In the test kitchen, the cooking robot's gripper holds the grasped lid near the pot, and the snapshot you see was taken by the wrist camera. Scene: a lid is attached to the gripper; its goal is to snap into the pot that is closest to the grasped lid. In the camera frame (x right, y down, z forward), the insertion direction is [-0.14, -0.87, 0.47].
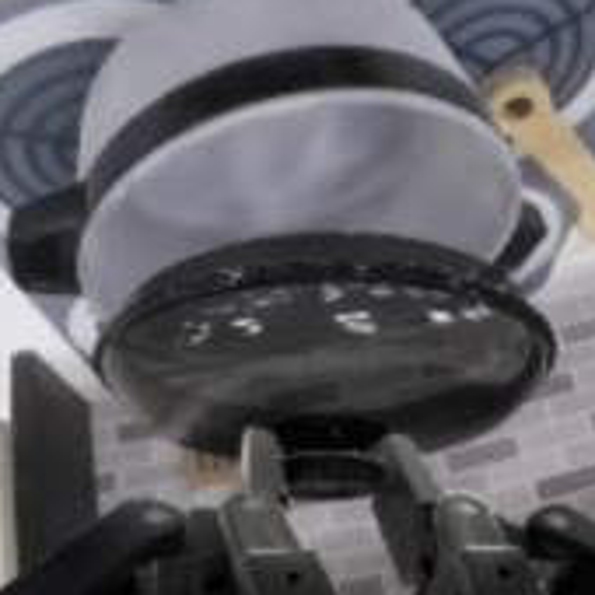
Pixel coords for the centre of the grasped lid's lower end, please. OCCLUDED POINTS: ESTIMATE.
x=324, y=346
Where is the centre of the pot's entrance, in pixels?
x=309, y=264
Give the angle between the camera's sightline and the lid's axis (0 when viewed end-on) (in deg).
66°
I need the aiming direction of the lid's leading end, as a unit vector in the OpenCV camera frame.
[0.05, -0.90, 0.44]
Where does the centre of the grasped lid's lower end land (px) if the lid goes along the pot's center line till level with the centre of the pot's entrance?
x=307, y=277
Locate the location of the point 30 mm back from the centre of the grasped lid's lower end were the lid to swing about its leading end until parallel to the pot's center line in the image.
x=349, y=452
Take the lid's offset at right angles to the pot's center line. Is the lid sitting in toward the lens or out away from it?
out
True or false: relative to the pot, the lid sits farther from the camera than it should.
True
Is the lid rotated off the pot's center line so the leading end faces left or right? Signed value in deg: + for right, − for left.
11
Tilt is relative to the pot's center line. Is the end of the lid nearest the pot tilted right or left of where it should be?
right
